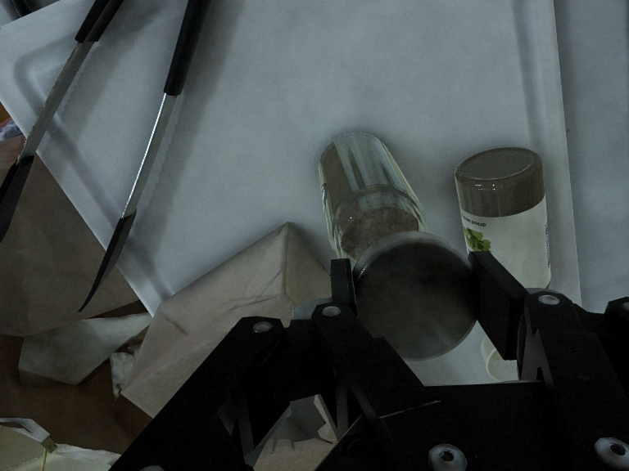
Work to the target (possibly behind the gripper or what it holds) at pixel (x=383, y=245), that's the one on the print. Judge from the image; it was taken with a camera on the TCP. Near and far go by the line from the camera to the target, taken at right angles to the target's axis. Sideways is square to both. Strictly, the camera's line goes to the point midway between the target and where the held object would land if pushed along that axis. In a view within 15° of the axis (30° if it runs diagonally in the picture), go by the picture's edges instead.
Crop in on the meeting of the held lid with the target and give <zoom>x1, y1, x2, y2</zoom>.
<zoom>310, 150, 510, 350</zoom>
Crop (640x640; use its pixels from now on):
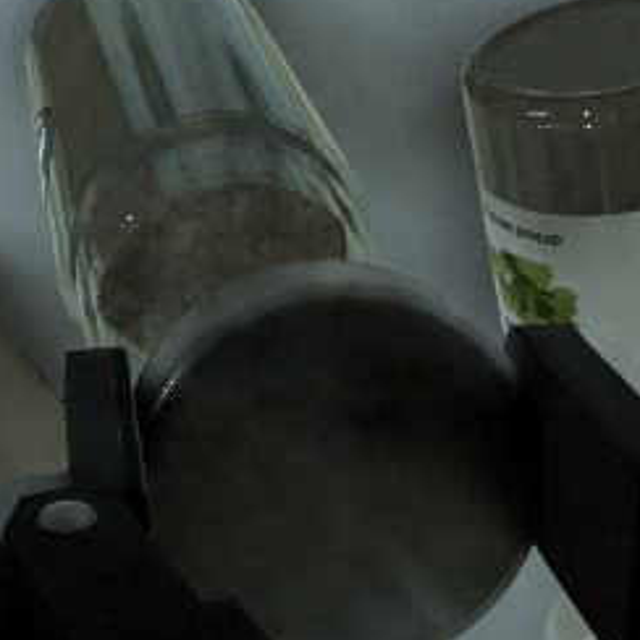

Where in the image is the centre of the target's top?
x=232, y=306

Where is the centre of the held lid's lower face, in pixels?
x=317, y=449

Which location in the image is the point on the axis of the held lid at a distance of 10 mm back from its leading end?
x=335, y=477

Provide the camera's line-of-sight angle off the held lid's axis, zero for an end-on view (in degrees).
20.3°

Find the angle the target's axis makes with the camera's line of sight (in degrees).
32.4°

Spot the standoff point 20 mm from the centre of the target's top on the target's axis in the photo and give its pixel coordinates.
x=264, y=392

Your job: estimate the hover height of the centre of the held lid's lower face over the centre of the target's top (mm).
26 mm

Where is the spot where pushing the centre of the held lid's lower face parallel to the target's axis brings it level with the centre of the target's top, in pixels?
x=269, y=330

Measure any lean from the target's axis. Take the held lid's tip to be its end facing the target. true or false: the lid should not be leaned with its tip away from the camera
true

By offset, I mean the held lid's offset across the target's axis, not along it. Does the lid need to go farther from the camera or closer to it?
Closer to the camera, by 5 mm.

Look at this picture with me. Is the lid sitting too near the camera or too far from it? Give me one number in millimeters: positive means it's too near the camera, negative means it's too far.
-5 mm
